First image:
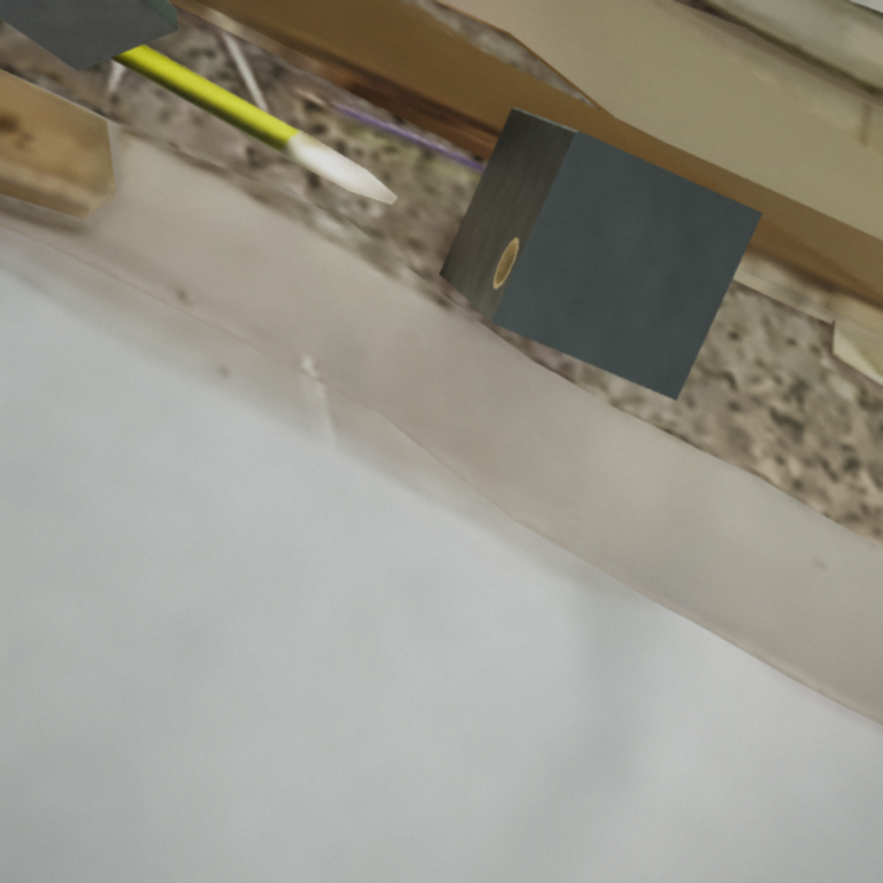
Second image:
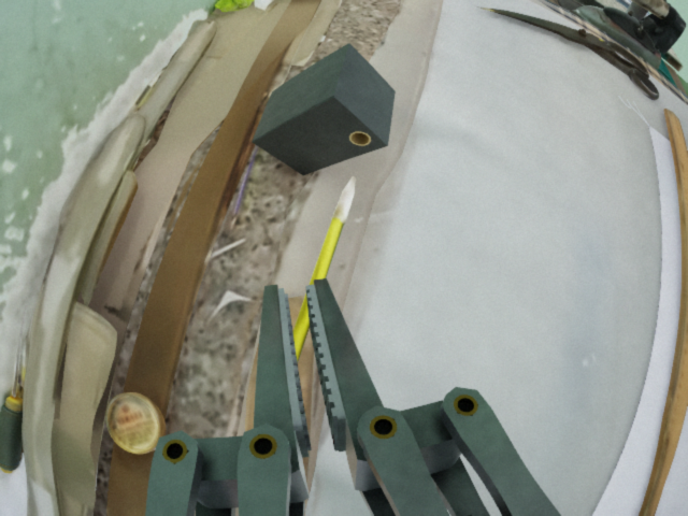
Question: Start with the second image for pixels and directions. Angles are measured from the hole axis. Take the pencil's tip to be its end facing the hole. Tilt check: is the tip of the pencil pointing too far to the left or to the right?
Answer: right
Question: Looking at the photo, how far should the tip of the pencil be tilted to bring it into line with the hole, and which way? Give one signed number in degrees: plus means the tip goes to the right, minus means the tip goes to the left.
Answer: -7°
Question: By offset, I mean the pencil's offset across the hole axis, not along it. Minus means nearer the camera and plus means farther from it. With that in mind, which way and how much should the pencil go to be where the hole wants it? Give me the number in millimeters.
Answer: +4.8 mm
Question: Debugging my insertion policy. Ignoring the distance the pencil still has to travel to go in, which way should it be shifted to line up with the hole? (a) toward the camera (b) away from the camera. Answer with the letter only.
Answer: b
